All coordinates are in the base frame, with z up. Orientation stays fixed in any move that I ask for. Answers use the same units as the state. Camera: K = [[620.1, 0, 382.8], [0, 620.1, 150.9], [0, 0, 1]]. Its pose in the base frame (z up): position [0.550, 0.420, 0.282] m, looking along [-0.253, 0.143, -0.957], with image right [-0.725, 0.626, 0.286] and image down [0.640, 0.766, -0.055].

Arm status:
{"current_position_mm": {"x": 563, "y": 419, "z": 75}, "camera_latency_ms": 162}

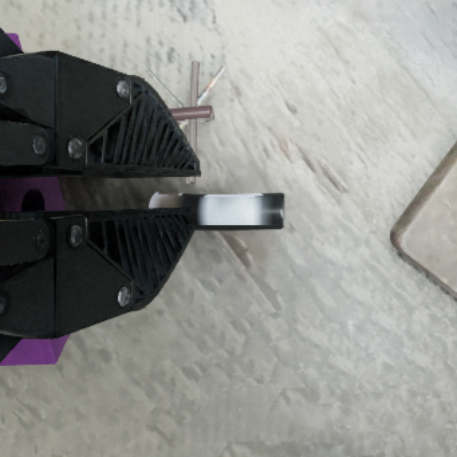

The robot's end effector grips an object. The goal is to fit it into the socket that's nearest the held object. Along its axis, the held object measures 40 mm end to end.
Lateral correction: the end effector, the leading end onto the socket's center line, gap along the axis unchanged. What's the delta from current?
{"x": 1, "y": -1, "z": 6}
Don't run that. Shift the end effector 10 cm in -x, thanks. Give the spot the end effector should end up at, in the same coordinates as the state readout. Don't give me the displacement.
{"x": 463, "y": 419, "z": 75}
